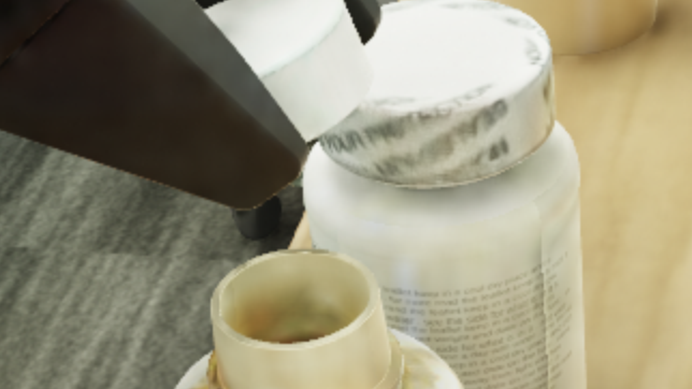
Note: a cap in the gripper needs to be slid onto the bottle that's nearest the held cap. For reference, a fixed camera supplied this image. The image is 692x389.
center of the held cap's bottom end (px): [266, 112]
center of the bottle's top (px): [293, 295]
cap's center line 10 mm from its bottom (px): [237, 41]
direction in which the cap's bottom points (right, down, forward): [0.40, 0.83, 0.39]
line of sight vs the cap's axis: 66°
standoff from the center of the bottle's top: 28 mm
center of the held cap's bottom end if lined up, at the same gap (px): [267, 110]
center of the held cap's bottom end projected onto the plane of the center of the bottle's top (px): [293, 297]

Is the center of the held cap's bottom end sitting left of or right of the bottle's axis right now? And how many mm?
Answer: 0 mm

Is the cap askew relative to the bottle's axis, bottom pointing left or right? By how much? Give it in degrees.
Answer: 13° right

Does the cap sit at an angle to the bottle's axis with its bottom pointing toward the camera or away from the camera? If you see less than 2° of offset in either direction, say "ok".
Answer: toward

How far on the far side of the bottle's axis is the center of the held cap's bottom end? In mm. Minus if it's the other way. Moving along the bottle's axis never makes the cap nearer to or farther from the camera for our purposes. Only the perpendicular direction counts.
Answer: 0
